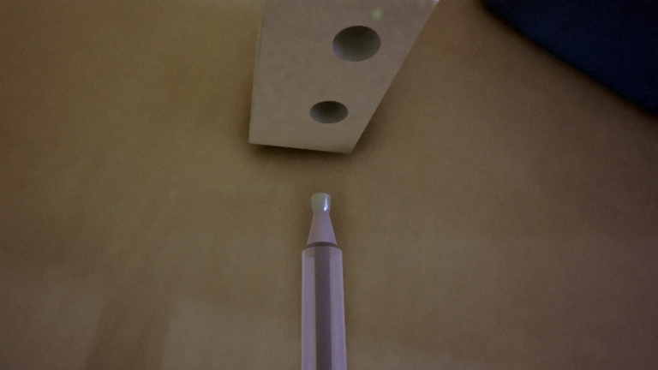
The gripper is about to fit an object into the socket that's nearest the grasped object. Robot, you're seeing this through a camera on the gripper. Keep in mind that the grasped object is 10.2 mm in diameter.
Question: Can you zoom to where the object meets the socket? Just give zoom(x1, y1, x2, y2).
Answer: zoom(130, 50, 450, 370)
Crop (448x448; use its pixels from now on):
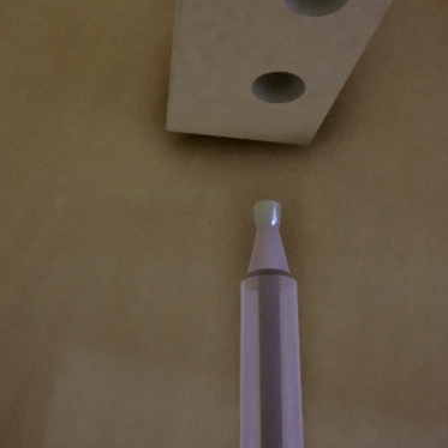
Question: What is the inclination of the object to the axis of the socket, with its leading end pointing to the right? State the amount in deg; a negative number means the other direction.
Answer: 0
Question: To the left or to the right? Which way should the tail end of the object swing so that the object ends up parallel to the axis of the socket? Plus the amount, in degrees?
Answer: 0°
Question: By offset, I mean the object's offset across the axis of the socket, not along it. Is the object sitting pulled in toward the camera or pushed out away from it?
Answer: Pulled in toward the camera, 2.8 mm.
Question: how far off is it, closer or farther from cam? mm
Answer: closer, 2.8 mm
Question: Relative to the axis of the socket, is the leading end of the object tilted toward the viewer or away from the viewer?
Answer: away
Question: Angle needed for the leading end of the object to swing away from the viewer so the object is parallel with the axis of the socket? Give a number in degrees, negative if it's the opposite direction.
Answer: -3
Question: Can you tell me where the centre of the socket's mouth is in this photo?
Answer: (278, 88)
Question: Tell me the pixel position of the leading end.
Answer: (267, 206)
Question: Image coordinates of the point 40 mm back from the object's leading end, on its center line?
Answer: (271, 423)
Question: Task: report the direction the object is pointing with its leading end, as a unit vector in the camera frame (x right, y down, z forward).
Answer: [-0.03, -0.88, 0.47]
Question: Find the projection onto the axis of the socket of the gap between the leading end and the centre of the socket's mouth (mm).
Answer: 30.3 mm
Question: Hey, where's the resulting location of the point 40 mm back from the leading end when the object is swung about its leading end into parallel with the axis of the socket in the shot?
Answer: (269, 423)
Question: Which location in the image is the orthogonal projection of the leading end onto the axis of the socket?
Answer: (281, 211)
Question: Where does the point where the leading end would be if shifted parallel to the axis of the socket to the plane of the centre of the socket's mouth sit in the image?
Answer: (266, 81)
